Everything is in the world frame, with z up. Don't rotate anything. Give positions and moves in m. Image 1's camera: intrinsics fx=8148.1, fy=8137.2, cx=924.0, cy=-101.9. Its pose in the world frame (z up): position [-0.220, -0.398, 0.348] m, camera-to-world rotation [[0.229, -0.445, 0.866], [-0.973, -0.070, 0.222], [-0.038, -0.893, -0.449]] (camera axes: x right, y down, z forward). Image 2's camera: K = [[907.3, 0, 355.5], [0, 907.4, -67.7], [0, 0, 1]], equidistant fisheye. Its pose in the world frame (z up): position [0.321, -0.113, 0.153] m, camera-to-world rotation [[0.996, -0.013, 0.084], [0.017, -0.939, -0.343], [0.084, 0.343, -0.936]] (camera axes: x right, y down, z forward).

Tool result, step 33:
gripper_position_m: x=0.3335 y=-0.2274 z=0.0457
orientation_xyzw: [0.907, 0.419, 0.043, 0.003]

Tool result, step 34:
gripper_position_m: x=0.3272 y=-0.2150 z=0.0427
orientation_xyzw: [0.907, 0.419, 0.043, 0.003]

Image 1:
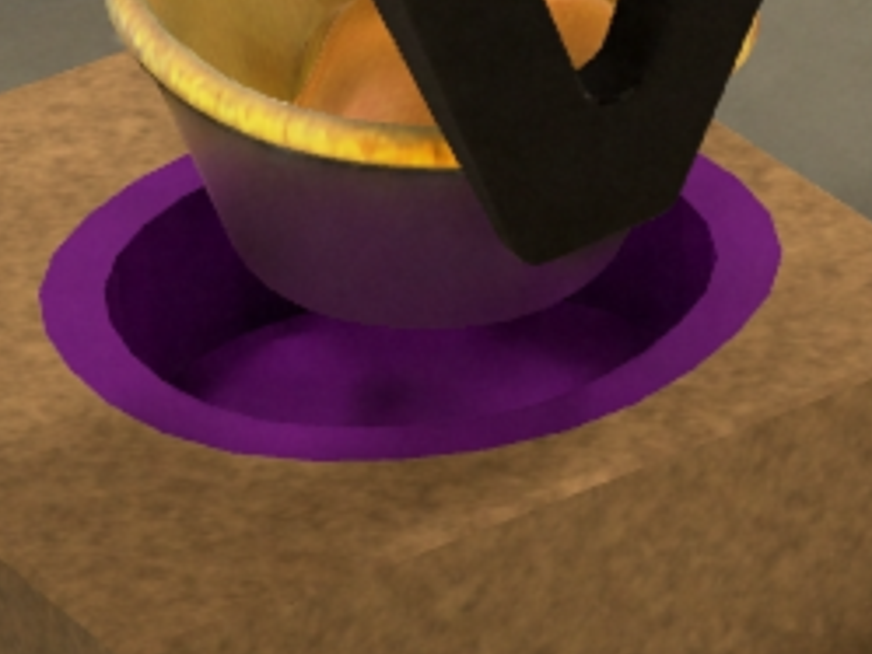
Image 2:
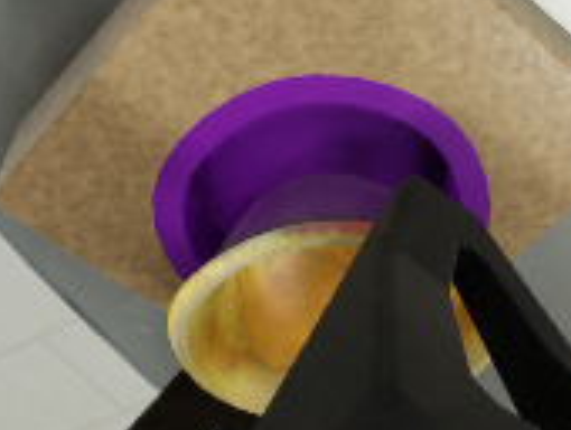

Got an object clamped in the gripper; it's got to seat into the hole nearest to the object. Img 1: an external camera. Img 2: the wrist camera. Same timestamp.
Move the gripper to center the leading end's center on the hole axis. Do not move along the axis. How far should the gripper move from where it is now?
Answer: x=-0.0007 y=0.0012 z=0.0000
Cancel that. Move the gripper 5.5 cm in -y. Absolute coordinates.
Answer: x=0.3272 y=-0.2700 z=0.0427
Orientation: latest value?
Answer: [0.907, 0.419, 0.043, 0.003]
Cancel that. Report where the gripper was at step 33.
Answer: x=0.3335 y=-0.2274 z=0.0457
